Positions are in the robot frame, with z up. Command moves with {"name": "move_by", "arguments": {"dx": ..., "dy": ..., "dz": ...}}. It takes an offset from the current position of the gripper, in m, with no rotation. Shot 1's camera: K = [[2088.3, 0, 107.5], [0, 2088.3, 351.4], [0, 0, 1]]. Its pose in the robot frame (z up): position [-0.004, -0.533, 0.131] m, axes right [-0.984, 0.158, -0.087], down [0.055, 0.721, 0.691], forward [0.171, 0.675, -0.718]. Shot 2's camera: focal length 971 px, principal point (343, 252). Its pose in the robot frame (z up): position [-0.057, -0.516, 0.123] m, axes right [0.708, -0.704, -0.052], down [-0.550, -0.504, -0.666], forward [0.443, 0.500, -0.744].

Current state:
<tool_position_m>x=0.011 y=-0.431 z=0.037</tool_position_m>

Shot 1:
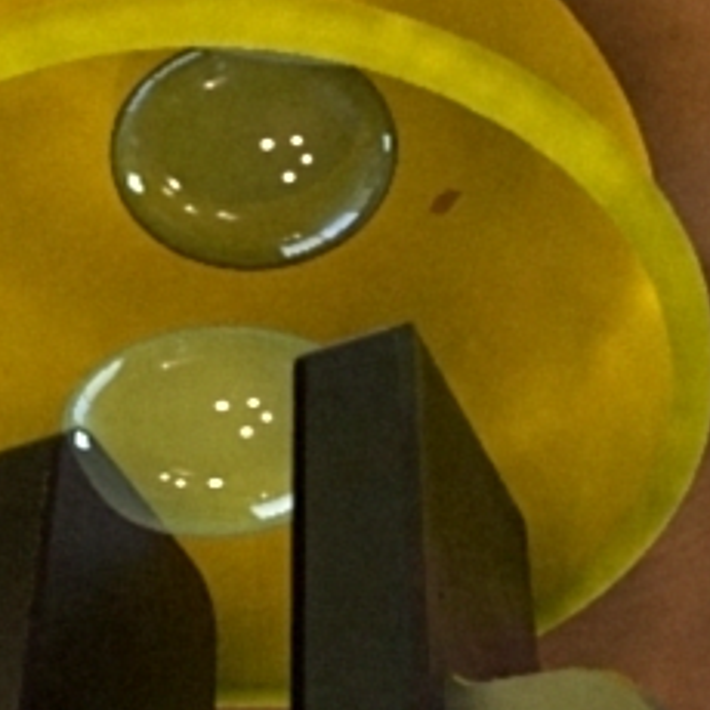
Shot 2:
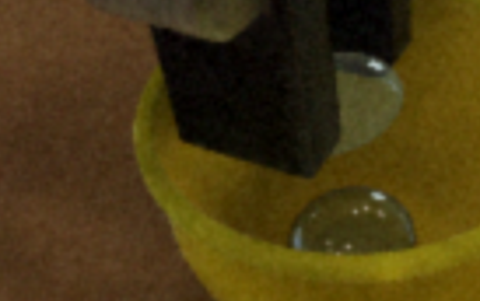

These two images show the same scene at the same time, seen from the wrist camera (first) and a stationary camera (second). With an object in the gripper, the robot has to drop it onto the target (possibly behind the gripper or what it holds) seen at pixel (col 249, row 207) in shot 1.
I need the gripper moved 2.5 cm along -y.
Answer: {"name": "move_by", "arguments": {"dx": 0.000, "dy": -0.025, "dz": 0.000}}

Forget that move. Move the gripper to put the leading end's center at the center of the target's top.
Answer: {"name": "move_by", "arguments": {"dx": -0.002, "dy": -0.004, "dz": -0.014}}
